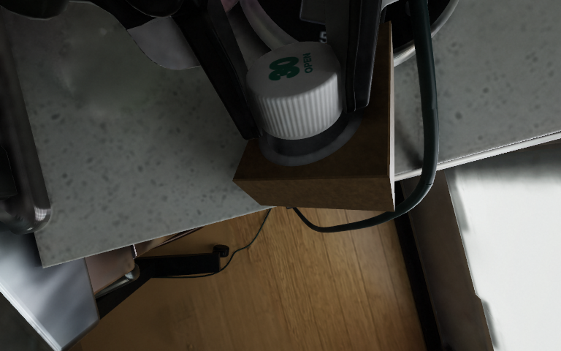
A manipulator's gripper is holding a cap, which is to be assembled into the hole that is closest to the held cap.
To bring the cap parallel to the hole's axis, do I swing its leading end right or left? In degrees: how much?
12 degrees right
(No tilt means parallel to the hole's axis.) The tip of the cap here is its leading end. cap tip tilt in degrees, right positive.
-12
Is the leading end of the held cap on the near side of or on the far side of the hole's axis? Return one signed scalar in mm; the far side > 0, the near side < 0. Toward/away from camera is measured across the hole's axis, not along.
+2.0
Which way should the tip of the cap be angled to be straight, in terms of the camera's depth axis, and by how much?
Toward the camera, 4°
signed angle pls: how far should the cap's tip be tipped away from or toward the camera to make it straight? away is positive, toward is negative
-4°
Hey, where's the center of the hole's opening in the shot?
[305, 120]
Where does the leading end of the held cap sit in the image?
[299, 108]
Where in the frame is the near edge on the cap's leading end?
[312, 136]
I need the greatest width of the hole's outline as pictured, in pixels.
91
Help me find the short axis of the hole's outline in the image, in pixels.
57
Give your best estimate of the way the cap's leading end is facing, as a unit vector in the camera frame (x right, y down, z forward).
[0.22, 0.55, 0.80]
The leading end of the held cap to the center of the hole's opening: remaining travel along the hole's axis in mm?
4.6 mm
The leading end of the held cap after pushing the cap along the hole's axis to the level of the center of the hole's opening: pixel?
[303, 117]
